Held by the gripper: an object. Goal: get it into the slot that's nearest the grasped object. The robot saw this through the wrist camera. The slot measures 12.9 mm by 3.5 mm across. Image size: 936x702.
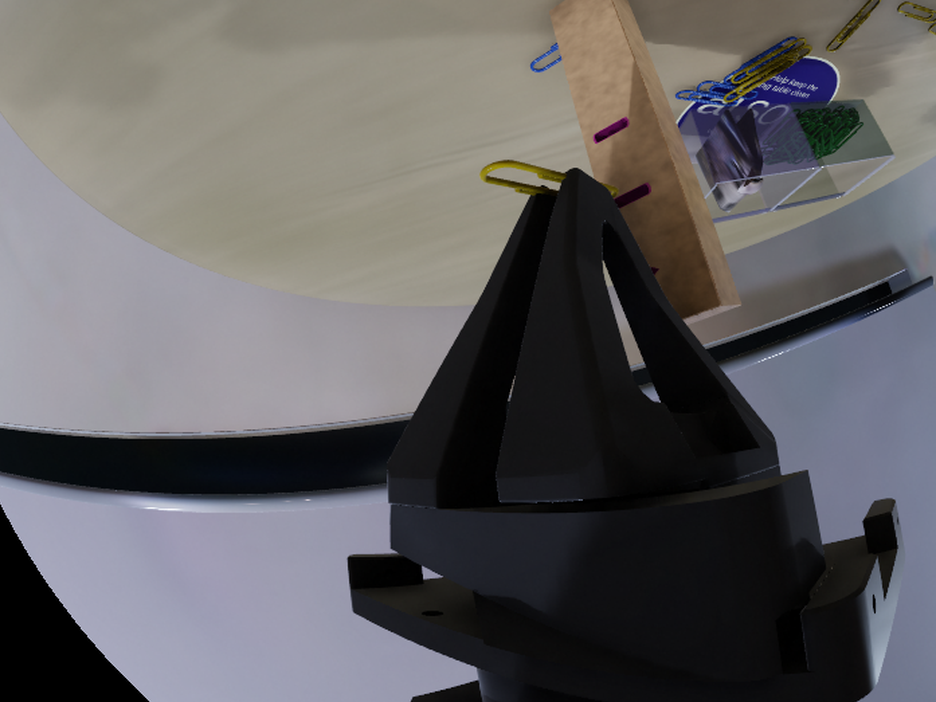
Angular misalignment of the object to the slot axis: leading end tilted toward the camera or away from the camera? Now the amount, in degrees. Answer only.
Away, 2°
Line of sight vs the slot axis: 31°
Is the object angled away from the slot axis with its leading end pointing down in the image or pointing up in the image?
Up
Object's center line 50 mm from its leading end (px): [484, 170]
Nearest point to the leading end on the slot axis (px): [612, 188]
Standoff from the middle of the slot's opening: 11.1 mm
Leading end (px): [610, 197]
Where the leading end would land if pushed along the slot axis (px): [629, 204]
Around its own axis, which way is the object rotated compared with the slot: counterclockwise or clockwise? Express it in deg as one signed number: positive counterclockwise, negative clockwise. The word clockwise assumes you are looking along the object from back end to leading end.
-1
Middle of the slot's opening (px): [631, 196]
